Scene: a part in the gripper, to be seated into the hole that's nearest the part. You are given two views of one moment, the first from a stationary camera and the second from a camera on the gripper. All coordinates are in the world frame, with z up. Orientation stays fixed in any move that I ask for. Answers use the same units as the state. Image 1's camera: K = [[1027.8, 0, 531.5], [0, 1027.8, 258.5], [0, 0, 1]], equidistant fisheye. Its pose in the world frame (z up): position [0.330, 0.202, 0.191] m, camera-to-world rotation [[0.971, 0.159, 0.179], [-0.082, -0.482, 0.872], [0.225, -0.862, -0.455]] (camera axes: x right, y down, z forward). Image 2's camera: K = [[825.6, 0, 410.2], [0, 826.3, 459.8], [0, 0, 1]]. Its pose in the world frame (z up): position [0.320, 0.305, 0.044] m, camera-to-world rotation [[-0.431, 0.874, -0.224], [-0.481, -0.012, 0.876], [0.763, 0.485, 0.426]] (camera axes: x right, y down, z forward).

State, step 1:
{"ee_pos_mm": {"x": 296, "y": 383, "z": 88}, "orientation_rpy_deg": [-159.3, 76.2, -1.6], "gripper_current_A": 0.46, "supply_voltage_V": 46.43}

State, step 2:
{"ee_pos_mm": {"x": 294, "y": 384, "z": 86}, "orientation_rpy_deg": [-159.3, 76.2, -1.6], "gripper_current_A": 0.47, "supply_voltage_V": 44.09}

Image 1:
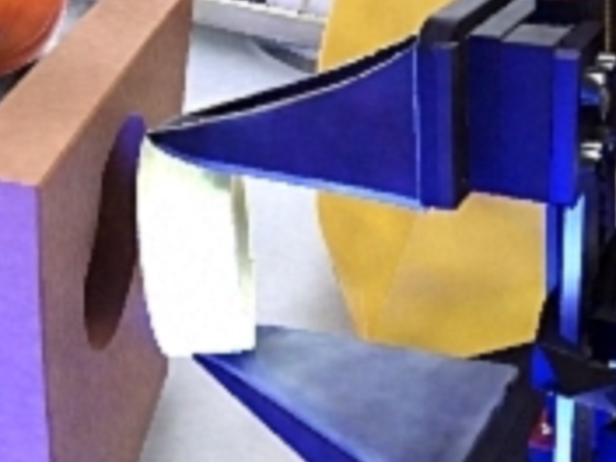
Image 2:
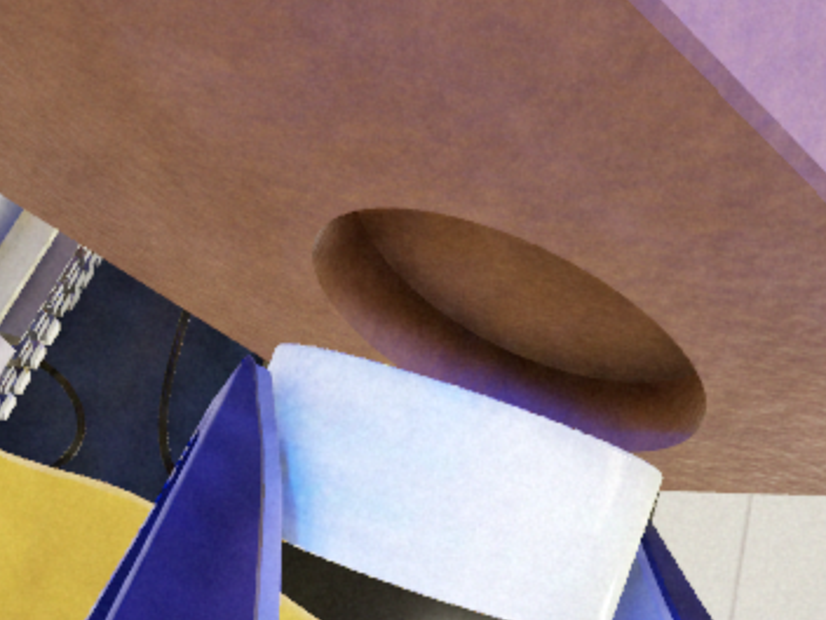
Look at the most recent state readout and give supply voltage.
44.09 V
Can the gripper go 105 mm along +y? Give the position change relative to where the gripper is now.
{"x": 0, "y": 105, "z": 0}
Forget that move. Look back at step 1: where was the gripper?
{"x": 296, "y": 383, "z": 88}
